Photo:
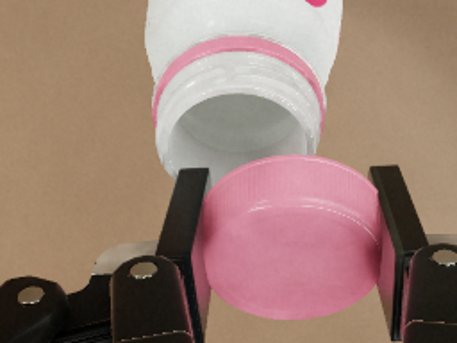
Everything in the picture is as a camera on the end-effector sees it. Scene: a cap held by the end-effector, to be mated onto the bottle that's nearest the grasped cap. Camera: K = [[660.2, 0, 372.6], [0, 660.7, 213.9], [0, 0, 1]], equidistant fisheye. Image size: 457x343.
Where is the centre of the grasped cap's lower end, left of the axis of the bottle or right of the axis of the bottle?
right
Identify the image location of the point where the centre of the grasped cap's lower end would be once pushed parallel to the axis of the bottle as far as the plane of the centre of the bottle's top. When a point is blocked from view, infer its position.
(289,185)
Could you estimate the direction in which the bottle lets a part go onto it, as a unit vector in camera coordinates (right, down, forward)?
[-0.14, -0.71, 0.69]
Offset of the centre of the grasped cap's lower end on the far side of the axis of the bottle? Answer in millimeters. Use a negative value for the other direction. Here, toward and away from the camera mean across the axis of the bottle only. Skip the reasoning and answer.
10.8
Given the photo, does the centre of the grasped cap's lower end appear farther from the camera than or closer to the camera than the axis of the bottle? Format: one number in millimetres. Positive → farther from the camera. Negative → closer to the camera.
10.8
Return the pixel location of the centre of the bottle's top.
(237,151)
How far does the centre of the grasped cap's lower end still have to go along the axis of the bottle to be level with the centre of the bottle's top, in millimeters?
13.0 mm
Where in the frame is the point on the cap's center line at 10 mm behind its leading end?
(294,261)
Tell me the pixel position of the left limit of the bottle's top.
(159,153)
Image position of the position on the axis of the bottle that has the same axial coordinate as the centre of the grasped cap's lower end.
(236,191)
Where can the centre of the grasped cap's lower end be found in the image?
(292,226)
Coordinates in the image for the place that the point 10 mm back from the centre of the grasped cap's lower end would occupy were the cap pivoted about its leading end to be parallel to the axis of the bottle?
(295,261)
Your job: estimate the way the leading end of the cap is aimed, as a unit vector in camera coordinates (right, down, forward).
[-0.12, -0.71, 0.69]
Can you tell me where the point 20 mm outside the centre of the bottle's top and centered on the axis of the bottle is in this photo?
(236,216)
